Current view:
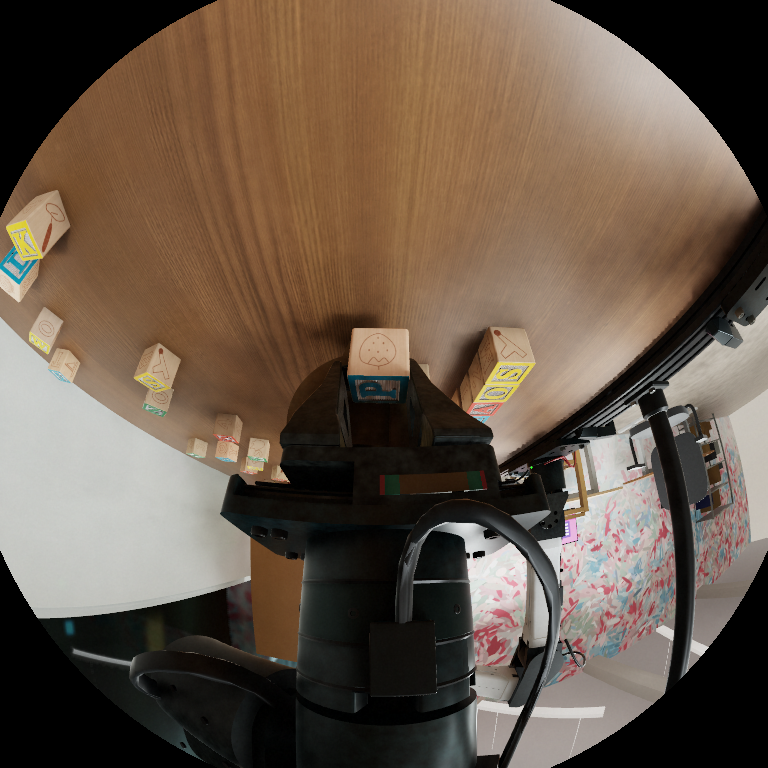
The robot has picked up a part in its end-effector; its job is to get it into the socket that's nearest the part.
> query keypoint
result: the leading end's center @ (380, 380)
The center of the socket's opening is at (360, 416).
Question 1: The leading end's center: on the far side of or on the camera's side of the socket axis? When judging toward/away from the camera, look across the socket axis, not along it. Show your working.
Leading end at (380, 380), socket at (360, 416)
Gap along the axis ≈ 7.5 mm
Pushed straight in, it lands at (380, 386)
Its miss has a component of 27.4 px away from the camera
Scale that way ≈ 1.52 px/mm
Offset = 27.4 / 1.52 = 18.0 mm
So: Far side
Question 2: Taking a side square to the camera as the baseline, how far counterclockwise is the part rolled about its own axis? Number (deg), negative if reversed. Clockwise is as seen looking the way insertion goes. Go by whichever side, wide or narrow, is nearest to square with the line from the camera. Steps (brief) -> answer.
Across its leading end, its midline runs from (354, 380) to (405, 381)
Square to the camera, that would run from (354, 381) to (405, 379)
So it's rolled about 3° clockwise
So: -3
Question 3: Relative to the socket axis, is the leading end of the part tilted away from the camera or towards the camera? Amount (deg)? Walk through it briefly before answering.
If it were straight, the part would be seen about 29° from end-on
It's seen about 31° from end-on
Its rear end leans 31 - 29 = 2° away from the camera, so its leading end points towards the camera
So: Towards, 2 degrees
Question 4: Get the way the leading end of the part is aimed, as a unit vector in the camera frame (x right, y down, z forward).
[0.01, 0.50, 0.87]
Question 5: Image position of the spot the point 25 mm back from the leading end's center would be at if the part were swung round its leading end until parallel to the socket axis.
(379, 356)
